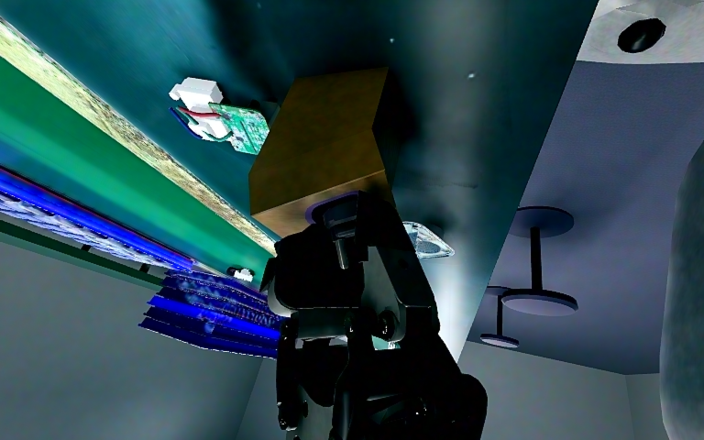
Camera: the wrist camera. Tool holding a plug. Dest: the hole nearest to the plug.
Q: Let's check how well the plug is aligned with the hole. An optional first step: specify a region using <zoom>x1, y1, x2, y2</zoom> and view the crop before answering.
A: <zoom>270, 120, 420, 270</zoom>
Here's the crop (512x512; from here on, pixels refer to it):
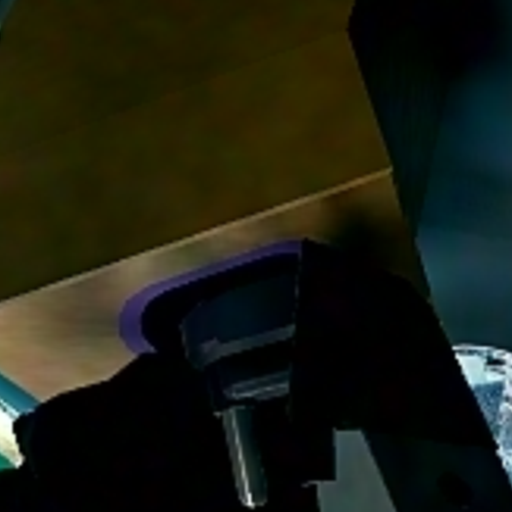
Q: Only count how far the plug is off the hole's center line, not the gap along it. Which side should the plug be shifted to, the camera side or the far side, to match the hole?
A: The far side, 7.9 mm.
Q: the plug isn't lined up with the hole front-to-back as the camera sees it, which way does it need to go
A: back, away from the camera
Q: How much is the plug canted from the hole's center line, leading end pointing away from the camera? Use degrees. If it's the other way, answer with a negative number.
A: -13
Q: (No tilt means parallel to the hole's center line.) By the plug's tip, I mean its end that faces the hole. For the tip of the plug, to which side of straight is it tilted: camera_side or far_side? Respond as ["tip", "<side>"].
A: ["tip", "camera_side"]
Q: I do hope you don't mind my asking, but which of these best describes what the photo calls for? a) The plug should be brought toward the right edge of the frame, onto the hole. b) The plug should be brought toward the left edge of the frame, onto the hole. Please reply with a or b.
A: b
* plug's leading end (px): x=278, y=300
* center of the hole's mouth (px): x=245, y=311
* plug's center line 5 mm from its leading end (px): x=285, y=333
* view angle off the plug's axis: 74°
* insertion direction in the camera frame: [-0.21, -0.87, 0.45]
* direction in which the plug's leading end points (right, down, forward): [-0.21, -0.95, 0.23]
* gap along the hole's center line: 3.8 mm
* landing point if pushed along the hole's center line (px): x=272, y=278
